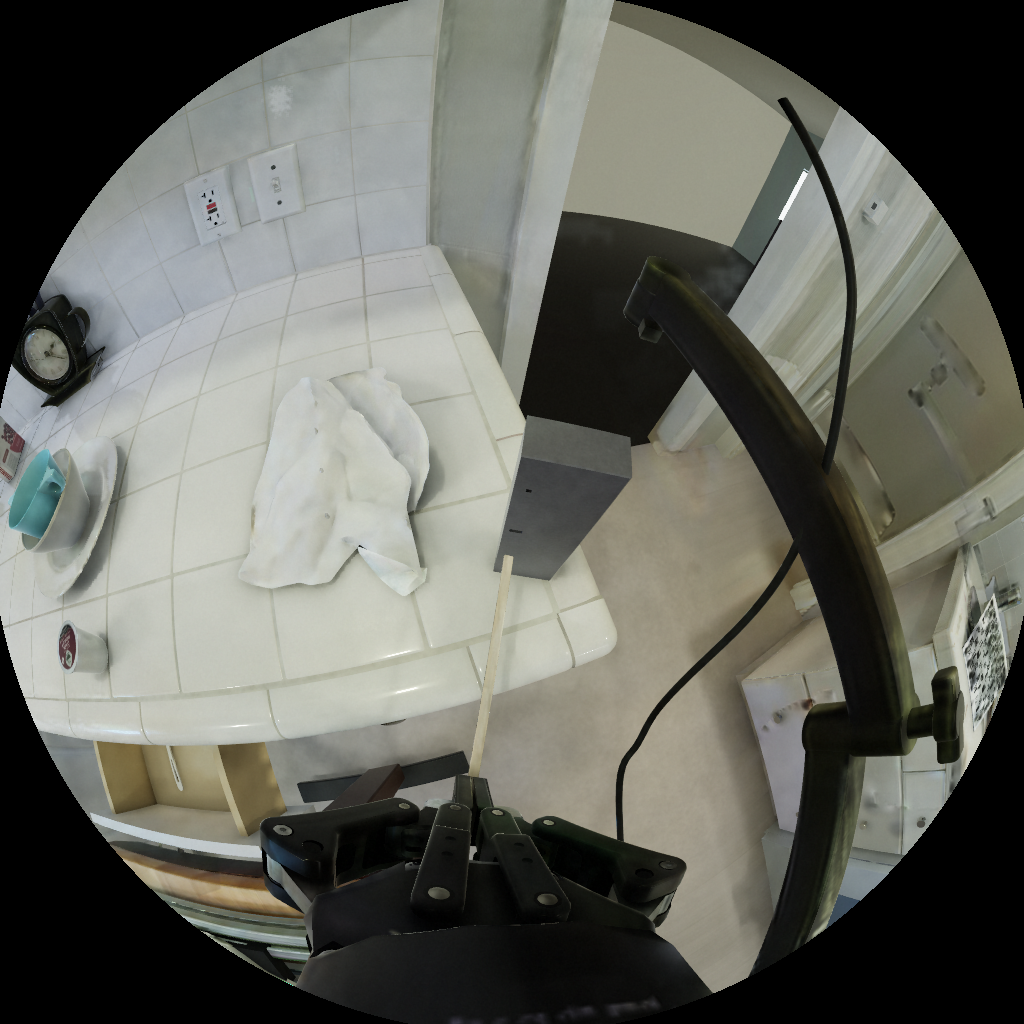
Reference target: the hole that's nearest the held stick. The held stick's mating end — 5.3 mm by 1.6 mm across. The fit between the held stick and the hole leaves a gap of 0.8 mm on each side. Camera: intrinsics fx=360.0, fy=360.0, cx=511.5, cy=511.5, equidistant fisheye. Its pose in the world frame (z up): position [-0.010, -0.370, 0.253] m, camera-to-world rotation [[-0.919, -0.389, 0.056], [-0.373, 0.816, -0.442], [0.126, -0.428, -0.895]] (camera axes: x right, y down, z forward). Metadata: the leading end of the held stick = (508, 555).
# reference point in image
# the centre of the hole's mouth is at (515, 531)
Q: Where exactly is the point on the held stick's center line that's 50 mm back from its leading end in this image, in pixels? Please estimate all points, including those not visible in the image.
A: (493, 648)
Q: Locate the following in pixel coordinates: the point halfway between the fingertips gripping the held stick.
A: (469, 793)
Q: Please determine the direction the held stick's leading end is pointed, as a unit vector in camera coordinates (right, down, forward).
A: [0.15, -0.89, 0.43]
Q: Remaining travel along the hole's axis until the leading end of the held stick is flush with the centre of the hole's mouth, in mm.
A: 11 mm
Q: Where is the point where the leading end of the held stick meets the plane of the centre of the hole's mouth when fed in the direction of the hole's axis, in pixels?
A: (511, 537)
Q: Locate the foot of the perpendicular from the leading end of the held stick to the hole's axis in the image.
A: (512, 550)
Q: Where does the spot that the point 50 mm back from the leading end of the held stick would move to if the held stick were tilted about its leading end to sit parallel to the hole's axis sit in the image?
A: (494, 648)
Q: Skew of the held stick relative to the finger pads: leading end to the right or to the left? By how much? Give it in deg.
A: 0°
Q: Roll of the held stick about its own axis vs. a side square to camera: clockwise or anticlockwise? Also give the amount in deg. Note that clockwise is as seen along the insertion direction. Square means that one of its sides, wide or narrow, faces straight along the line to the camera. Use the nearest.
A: Hard to tell from this view: probably between 47° clockwise and 0°. I'd look again from closer, or from another side.
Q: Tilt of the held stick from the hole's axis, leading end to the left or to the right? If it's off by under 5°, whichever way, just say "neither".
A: neither
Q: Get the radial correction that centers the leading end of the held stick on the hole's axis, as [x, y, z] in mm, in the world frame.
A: [-1.0, -0.3, 9.0]
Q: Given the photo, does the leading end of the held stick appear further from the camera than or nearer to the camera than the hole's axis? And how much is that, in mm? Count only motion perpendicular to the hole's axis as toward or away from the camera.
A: Further, 9 mm
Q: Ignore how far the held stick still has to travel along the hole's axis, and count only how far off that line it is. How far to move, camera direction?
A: 9 mm toward the camera.
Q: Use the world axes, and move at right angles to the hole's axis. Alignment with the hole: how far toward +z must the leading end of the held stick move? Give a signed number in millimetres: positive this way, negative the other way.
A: +9
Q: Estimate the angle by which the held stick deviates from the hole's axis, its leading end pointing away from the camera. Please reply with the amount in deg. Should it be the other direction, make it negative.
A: -1
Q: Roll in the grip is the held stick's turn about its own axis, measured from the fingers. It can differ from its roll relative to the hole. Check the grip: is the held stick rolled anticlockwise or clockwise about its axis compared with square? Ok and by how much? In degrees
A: Can't tell exactly from this view: probably between 41° clockwise and 6° anticlockwise. I'd look again from closer, or from another side.
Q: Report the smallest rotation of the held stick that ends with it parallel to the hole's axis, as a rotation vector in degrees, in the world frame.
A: [1, 0, 1]
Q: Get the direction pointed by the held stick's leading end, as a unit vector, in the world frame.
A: [0.23, -0.97, 0.01]
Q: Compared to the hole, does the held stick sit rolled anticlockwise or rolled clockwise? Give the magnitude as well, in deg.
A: Unclear from this view: probably between 26° clockwise and 22° anticlockwise. I'd look again from closer, or from another side.
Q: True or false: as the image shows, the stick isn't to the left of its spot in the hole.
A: False
